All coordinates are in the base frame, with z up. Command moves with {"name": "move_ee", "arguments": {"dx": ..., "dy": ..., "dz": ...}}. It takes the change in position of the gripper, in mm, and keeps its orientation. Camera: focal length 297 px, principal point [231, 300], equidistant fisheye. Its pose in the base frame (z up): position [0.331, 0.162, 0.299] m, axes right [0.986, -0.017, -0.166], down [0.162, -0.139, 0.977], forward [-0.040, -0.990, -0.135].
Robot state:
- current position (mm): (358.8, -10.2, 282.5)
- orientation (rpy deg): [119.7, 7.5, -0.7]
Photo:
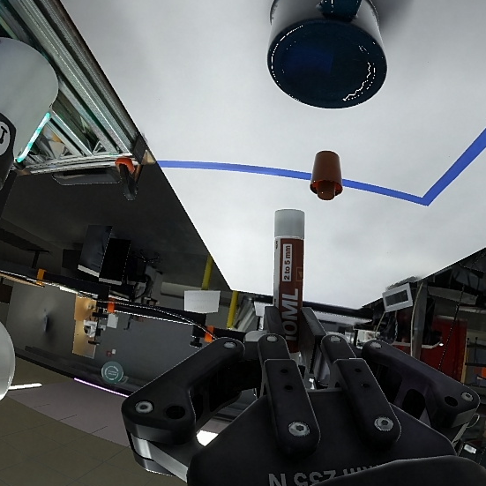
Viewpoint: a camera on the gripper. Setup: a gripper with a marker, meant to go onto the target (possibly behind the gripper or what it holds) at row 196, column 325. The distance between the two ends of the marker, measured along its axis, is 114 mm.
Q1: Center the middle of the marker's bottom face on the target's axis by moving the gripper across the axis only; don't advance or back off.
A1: {"name": "move_ee", "arguments": {"dx": 17.6, "dy": 14.7, "dz": 0.0}}
